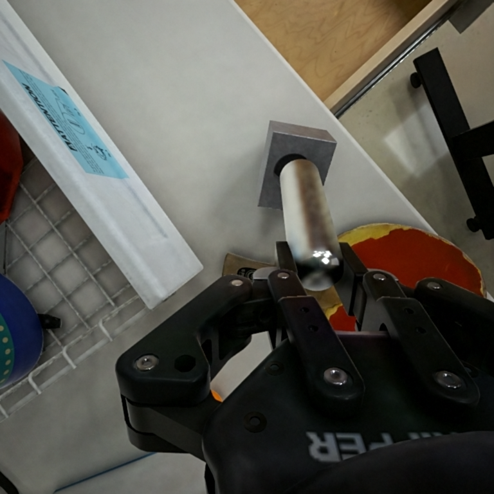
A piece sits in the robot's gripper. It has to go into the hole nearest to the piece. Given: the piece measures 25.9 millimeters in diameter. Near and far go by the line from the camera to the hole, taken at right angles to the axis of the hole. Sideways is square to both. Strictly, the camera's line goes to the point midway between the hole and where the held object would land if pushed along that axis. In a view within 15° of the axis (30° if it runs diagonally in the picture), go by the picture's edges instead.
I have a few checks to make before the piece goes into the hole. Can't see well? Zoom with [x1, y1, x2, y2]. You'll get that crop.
[200, 100, 370, 270]
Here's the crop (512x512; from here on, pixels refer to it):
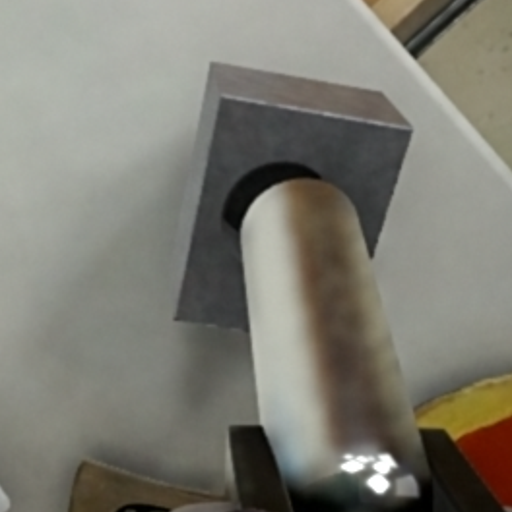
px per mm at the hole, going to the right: 4.2
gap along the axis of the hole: 21 mm
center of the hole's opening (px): (278, 218)
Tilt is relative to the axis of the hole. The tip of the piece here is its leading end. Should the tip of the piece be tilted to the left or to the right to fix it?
The tip should be tilted to the left.
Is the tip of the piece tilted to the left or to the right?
The tip is tilted to the right.
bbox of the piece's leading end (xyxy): [240, 175, 356, 276]
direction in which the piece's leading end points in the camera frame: [0.02, -0.68, 0.73]
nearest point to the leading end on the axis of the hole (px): (289, 250)
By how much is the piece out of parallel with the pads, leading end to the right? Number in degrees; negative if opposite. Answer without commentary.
0
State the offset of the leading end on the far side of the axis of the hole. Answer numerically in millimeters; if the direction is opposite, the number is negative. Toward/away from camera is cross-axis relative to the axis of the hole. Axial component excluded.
-4
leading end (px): (298, 228)
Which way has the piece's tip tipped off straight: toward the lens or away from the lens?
Toward the lens, by 9°.
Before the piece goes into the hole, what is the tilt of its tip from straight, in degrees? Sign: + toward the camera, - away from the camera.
+9°
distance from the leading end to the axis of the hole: 5 mm
